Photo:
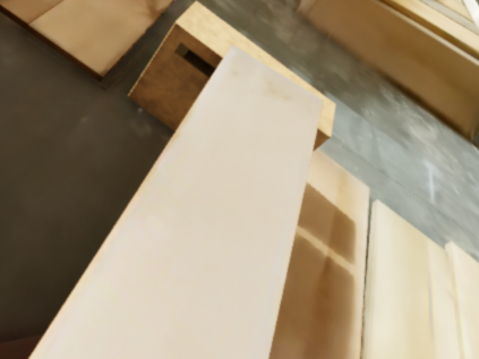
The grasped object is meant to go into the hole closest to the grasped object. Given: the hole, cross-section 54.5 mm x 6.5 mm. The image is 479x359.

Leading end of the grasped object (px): (275, 74)
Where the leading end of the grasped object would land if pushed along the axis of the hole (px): (276, 73)

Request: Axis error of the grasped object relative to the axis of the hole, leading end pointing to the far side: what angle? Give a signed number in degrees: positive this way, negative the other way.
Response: 1

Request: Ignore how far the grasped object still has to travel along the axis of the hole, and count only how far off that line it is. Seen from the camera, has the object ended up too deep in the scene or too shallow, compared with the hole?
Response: Too shallow

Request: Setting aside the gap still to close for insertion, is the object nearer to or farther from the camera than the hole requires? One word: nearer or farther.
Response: nearer
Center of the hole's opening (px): (226, 83)
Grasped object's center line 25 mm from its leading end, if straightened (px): (264, 102)

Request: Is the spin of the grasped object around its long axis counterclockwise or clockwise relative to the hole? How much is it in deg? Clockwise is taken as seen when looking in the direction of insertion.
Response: Counterclockwise, 7 degrees

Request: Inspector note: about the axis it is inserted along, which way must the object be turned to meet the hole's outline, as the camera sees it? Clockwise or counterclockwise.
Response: clockwise
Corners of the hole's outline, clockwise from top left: (188, 49), (271, 110), (264, 117), (182, 57)
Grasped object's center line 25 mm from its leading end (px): (264, 101)
